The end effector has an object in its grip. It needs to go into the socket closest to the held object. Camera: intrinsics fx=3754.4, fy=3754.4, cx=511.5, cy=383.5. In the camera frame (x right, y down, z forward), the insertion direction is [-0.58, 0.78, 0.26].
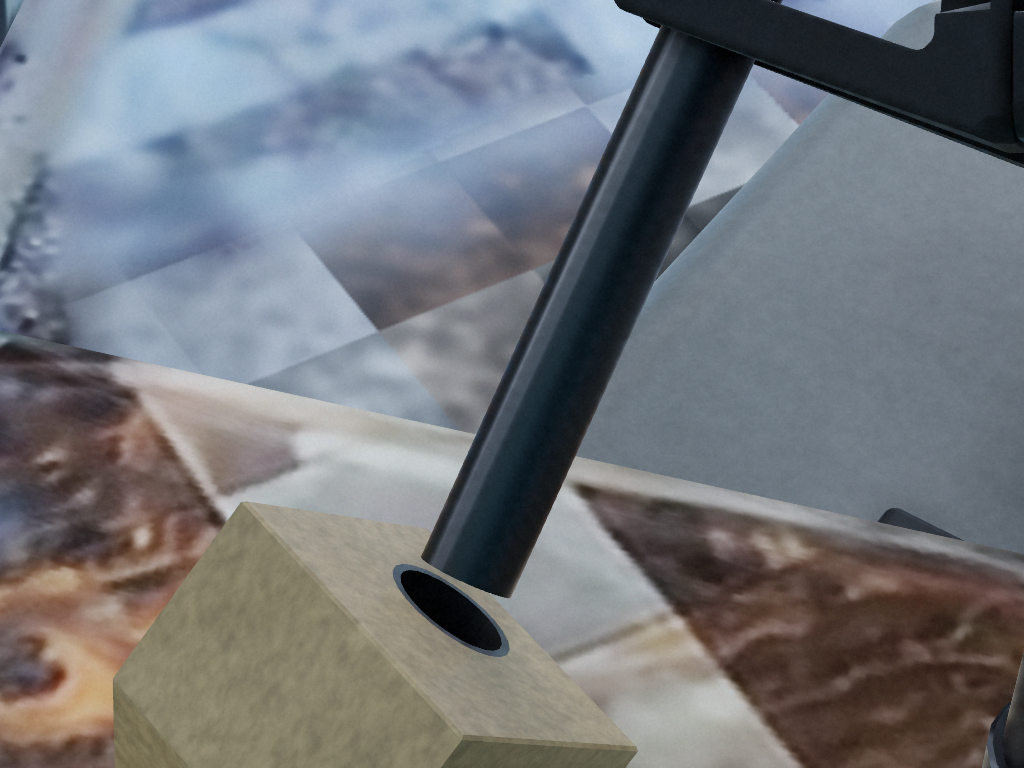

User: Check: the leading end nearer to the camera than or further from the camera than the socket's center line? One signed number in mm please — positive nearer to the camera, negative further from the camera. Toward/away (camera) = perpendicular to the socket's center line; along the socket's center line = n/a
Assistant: -4.2

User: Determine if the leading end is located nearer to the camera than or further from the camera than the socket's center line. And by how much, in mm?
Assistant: 4.2 mm further

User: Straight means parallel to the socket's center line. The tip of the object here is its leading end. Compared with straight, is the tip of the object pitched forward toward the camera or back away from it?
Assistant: The tip is pitched forward toward the camera.

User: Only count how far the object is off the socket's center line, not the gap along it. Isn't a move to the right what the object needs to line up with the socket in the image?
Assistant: Yes

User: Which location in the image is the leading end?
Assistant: [466, 576]

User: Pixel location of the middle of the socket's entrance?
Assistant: [451, 610]

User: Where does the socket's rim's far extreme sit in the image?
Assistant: [462, 594]

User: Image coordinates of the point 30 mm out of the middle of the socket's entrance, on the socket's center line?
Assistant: [550, 478]

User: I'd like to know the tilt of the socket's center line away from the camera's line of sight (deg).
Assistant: 72

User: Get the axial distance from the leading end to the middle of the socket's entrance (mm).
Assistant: 5.2

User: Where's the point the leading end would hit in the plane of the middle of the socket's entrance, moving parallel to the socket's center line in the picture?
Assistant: [449, 599]

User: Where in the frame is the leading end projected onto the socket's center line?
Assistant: [468, 587]

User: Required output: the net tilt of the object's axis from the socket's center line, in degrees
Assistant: 16
